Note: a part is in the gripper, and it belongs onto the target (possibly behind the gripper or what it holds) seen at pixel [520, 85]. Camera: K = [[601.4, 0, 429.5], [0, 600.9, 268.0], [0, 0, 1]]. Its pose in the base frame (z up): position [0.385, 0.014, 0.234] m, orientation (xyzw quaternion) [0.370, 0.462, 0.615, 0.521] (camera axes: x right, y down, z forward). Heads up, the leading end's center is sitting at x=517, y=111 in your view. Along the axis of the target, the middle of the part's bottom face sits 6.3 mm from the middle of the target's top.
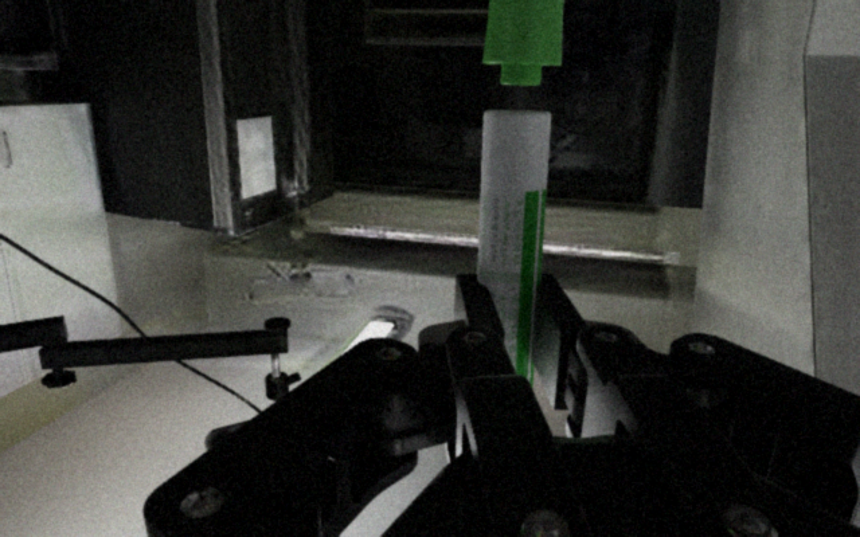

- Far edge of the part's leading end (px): x=517, y=110
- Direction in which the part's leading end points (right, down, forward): [0.01, -0.96, -0.29]
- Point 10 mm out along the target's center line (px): x=517, y=127
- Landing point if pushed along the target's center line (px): x=519, y=85
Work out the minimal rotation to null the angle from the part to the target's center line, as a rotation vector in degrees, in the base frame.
[1, 1, 0]
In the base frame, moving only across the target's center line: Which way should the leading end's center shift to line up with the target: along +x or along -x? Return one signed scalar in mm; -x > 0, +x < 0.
4.3
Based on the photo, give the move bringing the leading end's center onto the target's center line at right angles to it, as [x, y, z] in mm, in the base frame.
[-4.3, -1.2, 0.0]
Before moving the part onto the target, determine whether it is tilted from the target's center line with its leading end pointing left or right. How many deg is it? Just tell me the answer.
1° left
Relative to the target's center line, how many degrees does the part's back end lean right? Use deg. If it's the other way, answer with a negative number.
1
